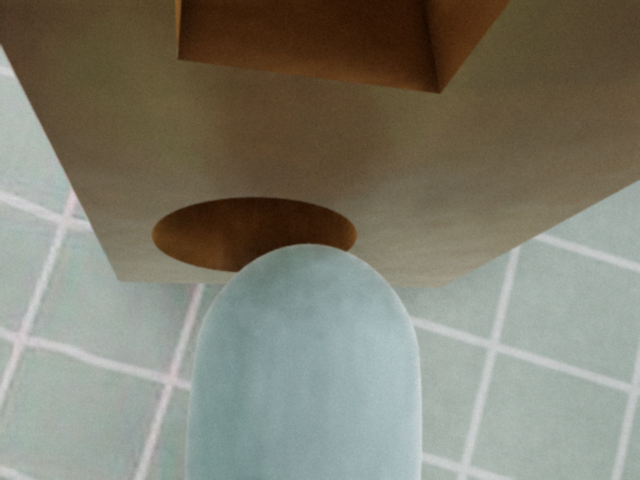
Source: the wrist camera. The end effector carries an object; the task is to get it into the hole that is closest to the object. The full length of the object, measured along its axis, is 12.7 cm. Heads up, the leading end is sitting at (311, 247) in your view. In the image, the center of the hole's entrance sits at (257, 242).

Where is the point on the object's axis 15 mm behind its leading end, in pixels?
(307, 351)
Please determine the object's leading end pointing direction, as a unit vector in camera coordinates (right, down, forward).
[0.03, -0.96, 0.28]
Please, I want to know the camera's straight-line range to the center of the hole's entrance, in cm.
7.5 cm
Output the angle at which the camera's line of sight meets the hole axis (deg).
70
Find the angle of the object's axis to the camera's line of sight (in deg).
75
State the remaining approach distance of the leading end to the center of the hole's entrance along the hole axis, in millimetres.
2.5 mm
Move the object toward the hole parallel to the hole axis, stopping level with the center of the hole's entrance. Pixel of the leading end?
(311, 231)
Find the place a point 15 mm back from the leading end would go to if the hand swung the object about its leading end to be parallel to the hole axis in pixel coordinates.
(316, 350)
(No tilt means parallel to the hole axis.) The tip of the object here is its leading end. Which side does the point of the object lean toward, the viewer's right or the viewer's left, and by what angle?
The viewer's right, 4°
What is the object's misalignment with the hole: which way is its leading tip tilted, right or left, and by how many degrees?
Right, 4 degrees
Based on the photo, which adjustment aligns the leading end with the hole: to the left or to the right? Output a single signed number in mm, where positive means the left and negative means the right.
+8.2
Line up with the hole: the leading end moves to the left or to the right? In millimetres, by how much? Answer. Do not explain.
8.2 mm left
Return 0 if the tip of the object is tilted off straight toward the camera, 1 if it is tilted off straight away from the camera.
0
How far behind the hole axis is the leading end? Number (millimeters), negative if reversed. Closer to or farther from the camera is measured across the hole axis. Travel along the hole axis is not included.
-4.2
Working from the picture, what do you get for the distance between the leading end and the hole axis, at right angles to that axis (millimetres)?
9.3
